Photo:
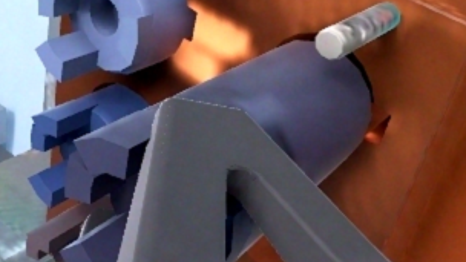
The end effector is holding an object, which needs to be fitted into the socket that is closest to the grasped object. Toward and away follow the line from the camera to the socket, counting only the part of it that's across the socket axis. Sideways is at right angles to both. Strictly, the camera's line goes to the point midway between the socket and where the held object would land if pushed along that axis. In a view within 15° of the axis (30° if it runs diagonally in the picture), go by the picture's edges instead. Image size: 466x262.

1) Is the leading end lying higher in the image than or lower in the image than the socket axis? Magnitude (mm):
higher, 0.1 mm
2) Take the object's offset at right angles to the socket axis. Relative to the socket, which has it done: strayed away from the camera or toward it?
toward
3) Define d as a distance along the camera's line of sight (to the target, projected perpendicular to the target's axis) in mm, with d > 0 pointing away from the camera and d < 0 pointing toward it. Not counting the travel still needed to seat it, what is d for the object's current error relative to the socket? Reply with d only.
-0.7
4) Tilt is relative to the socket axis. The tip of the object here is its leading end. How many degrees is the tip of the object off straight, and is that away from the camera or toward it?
4°, away from the camera
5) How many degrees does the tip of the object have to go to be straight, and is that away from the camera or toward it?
4°, toward the camera
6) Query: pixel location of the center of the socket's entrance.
(324, 96)
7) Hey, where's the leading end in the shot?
(314, 102)
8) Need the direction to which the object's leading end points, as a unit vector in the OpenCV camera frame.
[0.46, -0.31, 0.83]
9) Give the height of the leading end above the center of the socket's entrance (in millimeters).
5.6 mm
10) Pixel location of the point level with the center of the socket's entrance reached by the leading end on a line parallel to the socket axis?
(326, 94)
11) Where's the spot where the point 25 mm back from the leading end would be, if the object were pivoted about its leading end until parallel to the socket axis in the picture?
(249, 144)
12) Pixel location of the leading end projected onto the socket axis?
(312, 104)
